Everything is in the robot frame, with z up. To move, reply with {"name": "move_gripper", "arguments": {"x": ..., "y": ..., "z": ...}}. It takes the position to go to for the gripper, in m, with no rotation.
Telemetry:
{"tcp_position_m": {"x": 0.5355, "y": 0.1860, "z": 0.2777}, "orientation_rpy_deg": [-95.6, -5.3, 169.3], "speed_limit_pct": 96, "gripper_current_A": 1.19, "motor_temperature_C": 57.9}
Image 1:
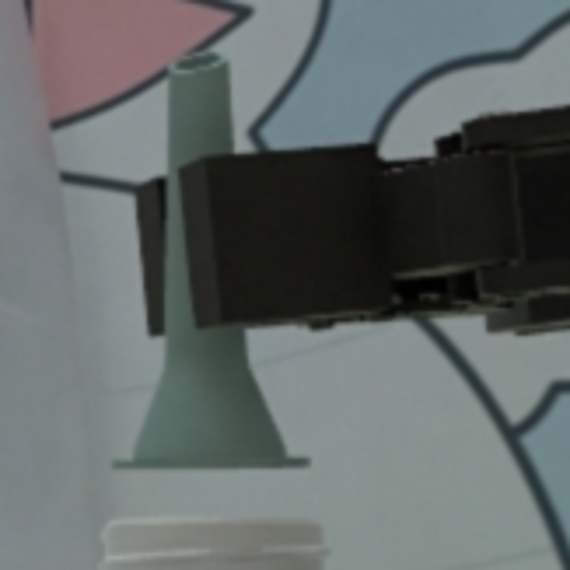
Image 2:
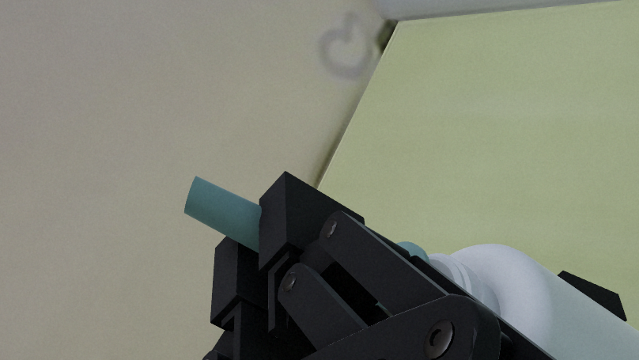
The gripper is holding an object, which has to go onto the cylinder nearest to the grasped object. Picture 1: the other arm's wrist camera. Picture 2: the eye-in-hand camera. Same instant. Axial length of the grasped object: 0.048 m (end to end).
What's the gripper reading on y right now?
0.1860
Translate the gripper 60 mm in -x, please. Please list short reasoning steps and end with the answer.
Now at {"x": 0.5355, "y": 0.1860, "z": 0.2777}
Move by {"x": -0.0600, "y": 0.0000, "z": 0.0000}
x: 0.5355 - 0.0600 = 0.4755
y: 0.1860 + 0.0000 = 0.1860
z: 0.2777 + 0.0000 = 0.2777
So: {"name": "move_gripper", "arguments": {"x": 0.4755, "y": 0.1860, "z": 0.2777}}
